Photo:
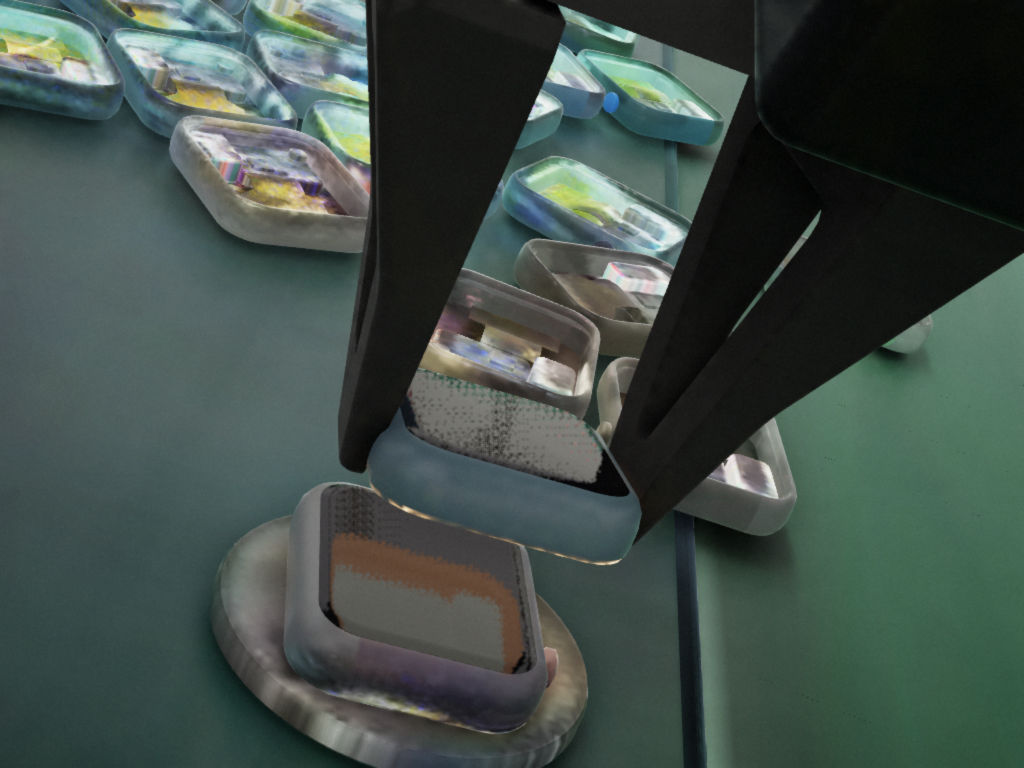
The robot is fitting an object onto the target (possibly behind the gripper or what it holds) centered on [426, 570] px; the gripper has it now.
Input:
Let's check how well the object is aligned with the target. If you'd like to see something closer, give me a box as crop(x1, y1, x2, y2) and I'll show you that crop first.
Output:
crop(40, 178, 630, 768)
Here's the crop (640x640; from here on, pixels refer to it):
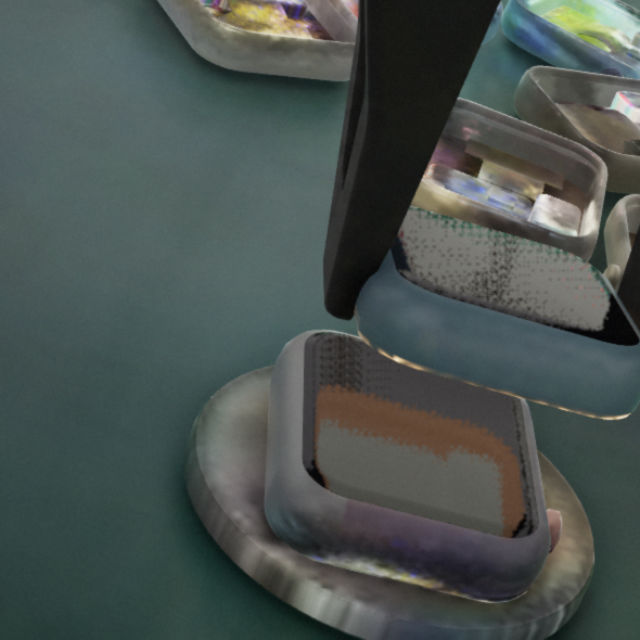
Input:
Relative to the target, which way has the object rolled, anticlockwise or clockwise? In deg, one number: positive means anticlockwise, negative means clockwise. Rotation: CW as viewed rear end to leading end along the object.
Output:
-1
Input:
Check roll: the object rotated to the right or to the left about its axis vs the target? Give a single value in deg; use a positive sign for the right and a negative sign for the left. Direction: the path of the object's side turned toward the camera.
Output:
-1
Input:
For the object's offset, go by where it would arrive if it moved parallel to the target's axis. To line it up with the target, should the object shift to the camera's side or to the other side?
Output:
the camera's side
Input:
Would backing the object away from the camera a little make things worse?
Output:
Yes
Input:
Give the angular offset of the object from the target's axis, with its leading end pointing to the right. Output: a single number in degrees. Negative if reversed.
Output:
3
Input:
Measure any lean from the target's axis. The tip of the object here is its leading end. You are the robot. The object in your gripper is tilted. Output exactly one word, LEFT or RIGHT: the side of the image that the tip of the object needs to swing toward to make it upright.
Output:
LEFT
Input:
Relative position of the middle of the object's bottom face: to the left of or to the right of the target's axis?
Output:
Right
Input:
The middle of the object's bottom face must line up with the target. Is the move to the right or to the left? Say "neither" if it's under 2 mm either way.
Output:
Left
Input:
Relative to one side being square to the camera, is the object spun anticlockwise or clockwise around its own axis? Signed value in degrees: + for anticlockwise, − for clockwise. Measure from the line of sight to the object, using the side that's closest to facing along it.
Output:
13
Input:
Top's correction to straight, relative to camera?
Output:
12° toward the camera.
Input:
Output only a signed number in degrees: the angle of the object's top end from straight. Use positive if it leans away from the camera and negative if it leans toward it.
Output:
12
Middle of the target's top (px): (419, 426)
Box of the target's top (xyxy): [295, 326, 545, 538]
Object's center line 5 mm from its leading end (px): (494, 299)
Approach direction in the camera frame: [-0.35, 0.84, 0.42]
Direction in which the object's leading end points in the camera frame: [-0.32, 0.92, 0.22]
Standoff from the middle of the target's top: 15.3 mm
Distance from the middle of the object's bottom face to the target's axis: 3.3 mm
